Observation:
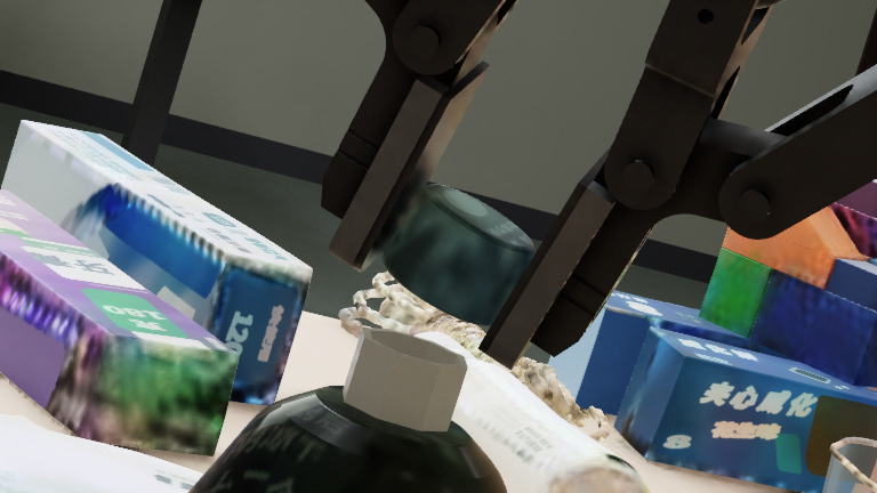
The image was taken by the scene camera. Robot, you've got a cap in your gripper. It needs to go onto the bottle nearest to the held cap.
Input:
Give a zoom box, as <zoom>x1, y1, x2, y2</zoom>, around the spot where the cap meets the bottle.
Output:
<zoom>250, 170, 520, 440</zoom>
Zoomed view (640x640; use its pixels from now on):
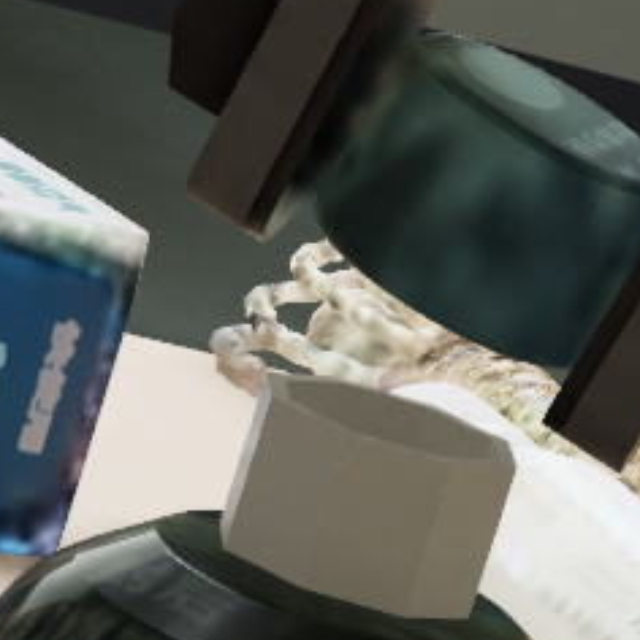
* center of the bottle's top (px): (392, 419)
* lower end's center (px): (445, 287)
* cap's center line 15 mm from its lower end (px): (547, 114)
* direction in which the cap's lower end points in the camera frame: [-0.49, 0.84, 0.22]
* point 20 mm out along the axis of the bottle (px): (475, 159)
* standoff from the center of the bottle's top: 0.0093 m
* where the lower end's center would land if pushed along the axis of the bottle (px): (407, 405)
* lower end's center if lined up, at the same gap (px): (430, 299)
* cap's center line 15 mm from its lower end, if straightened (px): (507, 94)
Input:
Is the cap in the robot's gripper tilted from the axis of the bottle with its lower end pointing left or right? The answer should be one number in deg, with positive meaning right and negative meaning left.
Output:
-12
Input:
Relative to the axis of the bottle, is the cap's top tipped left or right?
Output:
right
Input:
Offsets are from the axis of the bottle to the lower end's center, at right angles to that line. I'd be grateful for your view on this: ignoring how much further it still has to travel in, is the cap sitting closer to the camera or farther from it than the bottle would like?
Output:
farther
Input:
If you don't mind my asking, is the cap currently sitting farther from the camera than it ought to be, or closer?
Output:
farther
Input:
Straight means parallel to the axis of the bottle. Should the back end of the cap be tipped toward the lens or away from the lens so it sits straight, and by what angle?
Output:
Away from the lens, 4°
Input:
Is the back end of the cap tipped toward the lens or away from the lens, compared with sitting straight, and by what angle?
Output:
Toward the lens, 4°
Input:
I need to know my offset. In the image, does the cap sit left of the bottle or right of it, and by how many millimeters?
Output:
Right of it, 0.8 mm
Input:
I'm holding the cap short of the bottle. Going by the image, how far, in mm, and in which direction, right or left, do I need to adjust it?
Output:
0.8 mm, left
